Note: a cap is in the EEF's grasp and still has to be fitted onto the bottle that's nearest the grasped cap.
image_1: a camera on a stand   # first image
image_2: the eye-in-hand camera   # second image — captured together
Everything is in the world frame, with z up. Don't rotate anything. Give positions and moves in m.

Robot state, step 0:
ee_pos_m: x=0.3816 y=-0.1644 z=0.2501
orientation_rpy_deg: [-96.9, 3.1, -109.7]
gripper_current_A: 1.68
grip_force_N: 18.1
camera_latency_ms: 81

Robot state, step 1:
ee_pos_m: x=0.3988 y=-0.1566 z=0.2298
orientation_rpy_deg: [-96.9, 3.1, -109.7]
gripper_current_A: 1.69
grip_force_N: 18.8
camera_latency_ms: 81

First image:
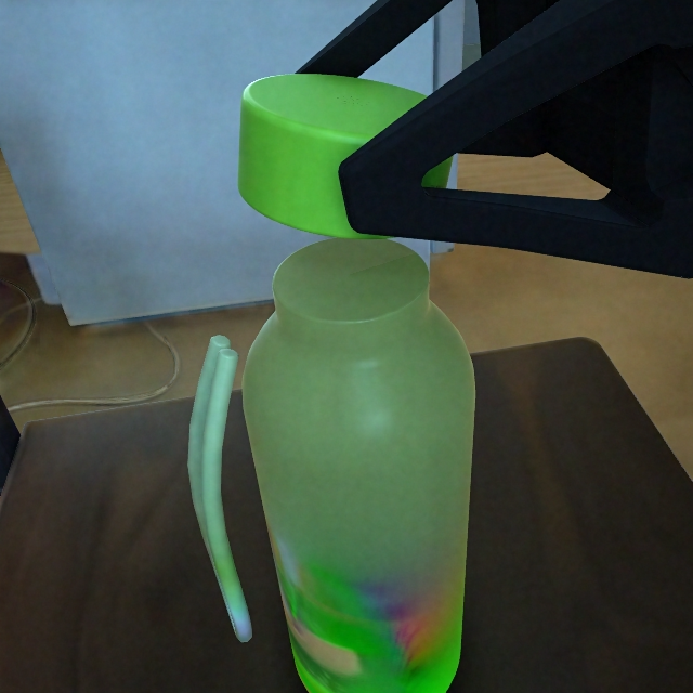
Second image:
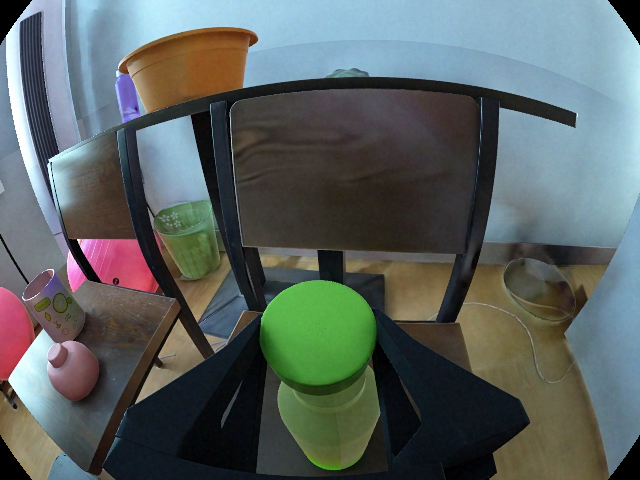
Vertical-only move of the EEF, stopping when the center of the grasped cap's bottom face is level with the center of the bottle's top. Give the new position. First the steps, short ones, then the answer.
Now at x=0.3988 y=-0.1566 z=0.2298
Move by x=0.0000 y=0.0000 z=-0.0241
x: 0.3988 + 0.0000 = 0.3988
y: -0.1566 + 0.0000 = -0.1566
z: 0.2298 - 0.0241 = 0.2057
Final answer: x=0.3988 y=-0.1566 z=0.2057
